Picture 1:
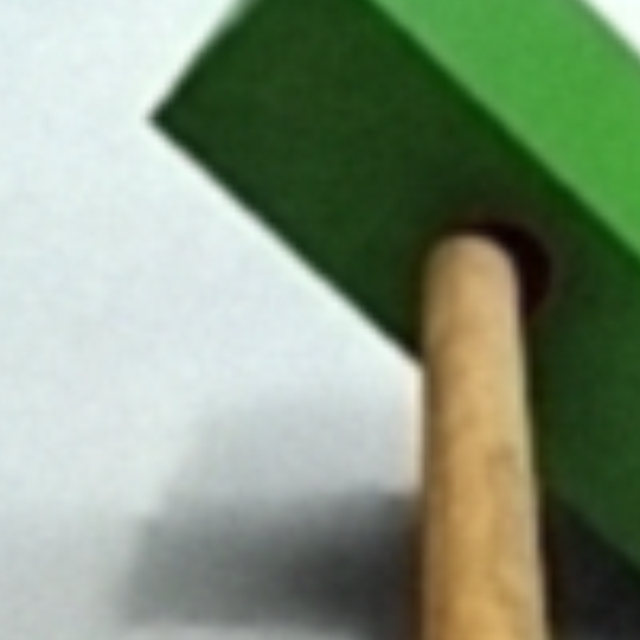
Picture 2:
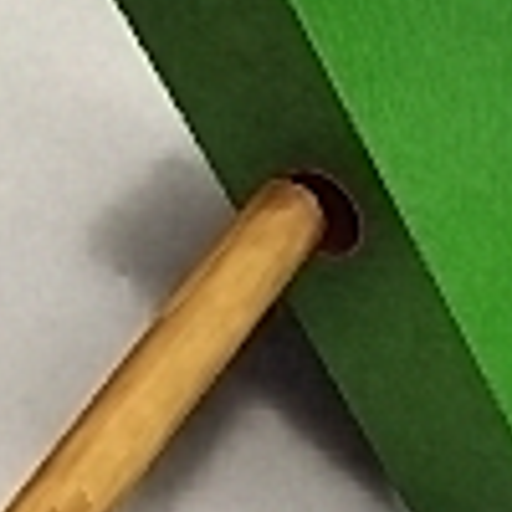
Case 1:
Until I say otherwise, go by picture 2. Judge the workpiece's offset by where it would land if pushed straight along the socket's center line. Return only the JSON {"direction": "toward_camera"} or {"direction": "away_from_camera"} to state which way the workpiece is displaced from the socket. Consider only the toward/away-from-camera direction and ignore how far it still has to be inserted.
{"direction": "away_from_camera"}

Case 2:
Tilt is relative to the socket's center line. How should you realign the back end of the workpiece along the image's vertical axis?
Tilt it up

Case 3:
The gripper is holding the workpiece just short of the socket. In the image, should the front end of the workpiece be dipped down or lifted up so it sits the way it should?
down

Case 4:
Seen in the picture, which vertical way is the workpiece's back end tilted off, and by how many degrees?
Down, 7°

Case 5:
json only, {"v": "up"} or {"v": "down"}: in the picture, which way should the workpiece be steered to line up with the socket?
{"v": "down"}

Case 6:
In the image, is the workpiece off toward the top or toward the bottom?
Top

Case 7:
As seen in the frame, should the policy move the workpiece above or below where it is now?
Below

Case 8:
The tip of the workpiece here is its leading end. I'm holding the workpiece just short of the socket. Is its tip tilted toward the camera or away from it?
Away from the camera.
